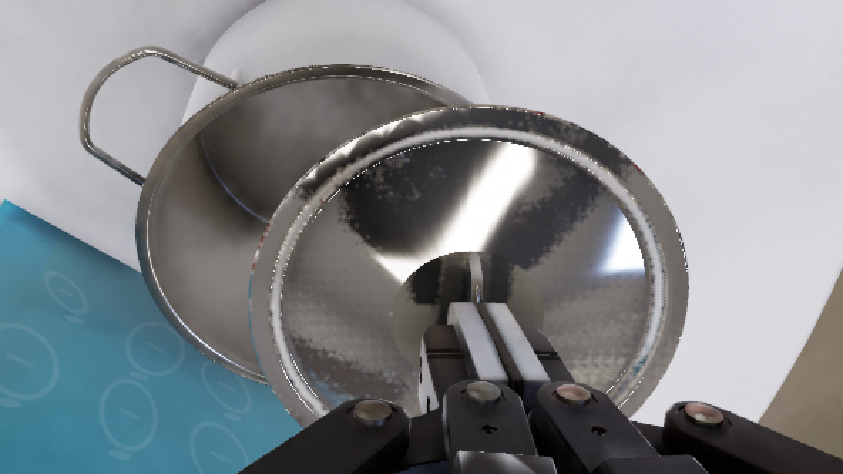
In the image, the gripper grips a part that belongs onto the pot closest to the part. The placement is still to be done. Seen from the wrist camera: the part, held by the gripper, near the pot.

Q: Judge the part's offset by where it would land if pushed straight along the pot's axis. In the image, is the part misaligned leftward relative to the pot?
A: No
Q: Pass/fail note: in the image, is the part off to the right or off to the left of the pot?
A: Off to the right
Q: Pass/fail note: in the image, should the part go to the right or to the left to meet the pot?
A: To the left
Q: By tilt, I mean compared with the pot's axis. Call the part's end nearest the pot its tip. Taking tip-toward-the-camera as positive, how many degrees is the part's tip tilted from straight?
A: -10 degrees
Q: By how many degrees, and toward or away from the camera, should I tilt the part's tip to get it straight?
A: 10 degrees, toward the camera.
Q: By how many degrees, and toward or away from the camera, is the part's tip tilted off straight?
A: 10 degrees, away from the camera.
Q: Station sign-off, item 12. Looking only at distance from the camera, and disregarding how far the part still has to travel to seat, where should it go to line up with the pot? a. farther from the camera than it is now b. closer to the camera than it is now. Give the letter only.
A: b
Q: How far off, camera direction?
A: 11 mm too far from the camera.
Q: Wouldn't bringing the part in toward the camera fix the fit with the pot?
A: Yes
